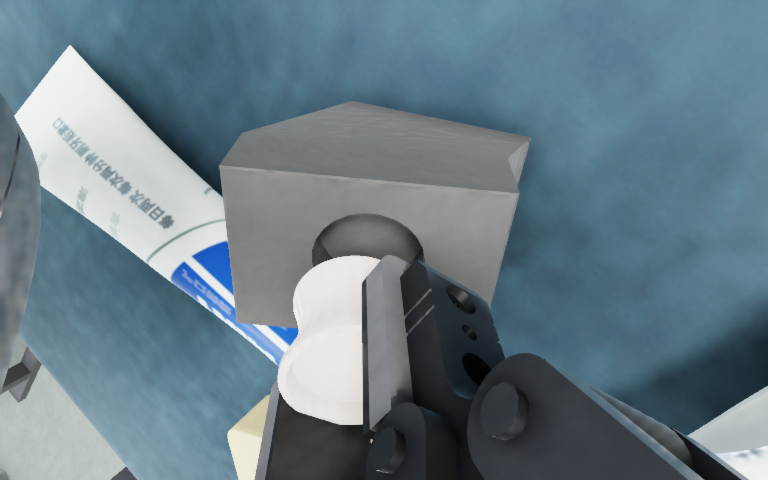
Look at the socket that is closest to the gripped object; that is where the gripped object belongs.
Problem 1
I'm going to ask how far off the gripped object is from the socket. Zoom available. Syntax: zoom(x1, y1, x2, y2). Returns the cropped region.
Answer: zoom(200, 120, 490, 410)
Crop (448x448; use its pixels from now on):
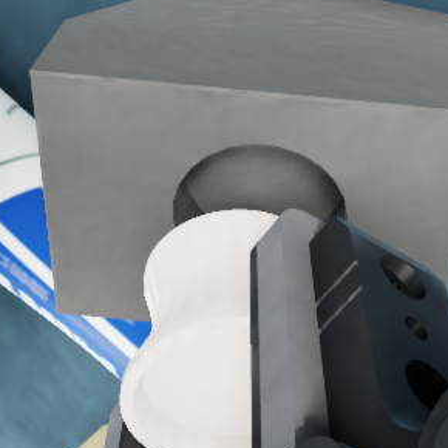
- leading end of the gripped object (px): [235, 278]
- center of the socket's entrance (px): [259, 219]
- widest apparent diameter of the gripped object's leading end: 181 px
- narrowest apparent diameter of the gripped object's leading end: 130 px
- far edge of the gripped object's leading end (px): [226, 339]
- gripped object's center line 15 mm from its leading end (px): [241, 358]
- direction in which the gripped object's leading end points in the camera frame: [-0.10, -0.61, 0.78]
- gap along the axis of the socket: 15.4 mm
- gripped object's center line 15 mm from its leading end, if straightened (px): [224, 353]
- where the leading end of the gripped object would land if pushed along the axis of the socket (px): [245, 216]
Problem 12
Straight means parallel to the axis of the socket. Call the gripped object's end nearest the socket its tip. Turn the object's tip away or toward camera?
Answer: away
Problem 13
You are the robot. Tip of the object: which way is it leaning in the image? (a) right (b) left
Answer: b
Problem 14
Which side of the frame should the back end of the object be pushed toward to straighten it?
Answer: Left
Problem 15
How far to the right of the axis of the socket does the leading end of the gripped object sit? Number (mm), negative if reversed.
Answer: -2.4
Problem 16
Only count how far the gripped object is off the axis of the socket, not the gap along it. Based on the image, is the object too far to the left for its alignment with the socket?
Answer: Yes
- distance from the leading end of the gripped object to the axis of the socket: 2.4 mm
